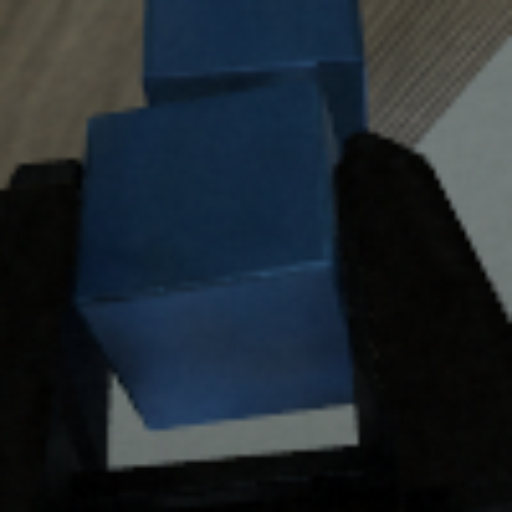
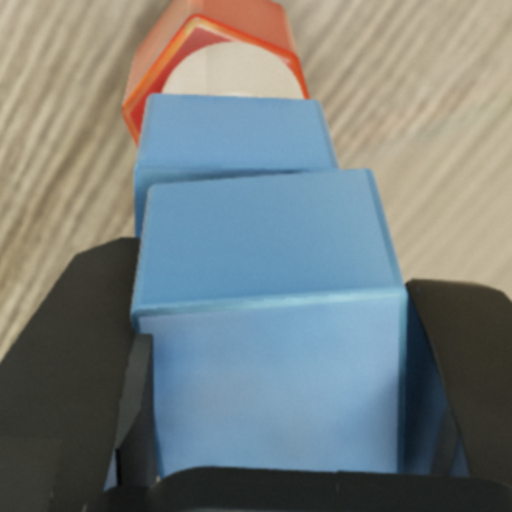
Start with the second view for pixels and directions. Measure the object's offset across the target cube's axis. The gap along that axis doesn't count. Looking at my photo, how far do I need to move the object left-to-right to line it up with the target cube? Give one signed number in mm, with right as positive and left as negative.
-4.7 mm
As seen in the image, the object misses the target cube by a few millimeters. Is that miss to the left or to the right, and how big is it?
To the right, 4.7 mm
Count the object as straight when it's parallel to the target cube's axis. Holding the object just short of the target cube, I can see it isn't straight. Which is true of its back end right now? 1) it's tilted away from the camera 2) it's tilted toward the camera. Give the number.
1
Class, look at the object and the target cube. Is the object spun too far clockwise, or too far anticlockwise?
anticlockwise
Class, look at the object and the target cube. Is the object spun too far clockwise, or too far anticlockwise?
anticlockwise
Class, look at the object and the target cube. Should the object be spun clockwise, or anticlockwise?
clockwise
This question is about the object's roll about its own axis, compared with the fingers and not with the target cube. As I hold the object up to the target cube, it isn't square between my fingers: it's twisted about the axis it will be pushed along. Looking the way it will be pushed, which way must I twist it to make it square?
Clockwise
